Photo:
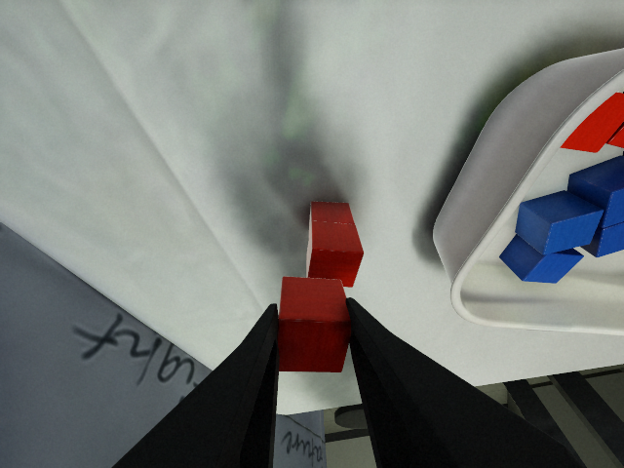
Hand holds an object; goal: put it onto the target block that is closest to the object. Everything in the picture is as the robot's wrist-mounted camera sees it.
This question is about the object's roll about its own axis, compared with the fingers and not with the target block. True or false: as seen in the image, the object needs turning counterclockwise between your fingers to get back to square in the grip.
True
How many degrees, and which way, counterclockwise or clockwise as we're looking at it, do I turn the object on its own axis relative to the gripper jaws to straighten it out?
9 degrees counterclockwise
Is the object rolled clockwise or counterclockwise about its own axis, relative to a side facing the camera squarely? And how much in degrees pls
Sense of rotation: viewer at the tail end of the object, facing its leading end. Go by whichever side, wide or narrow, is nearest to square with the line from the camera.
10° clockwise
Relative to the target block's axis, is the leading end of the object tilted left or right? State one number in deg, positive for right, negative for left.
-4
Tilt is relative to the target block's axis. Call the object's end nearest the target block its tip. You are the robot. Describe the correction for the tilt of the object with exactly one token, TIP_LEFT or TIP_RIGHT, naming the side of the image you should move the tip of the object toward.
TIP_RIGHT
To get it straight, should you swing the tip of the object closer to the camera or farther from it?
closer
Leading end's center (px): (308, 300)
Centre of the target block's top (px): (334, 269)
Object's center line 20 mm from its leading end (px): (311, 328)
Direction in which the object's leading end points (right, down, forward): [-0.07, -0.41, 0.91]
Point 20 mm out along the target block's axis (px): (337, 295)
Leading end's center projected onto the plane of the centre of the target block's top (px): (308, 271)
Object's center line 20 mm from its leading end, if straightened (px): (309, 334)
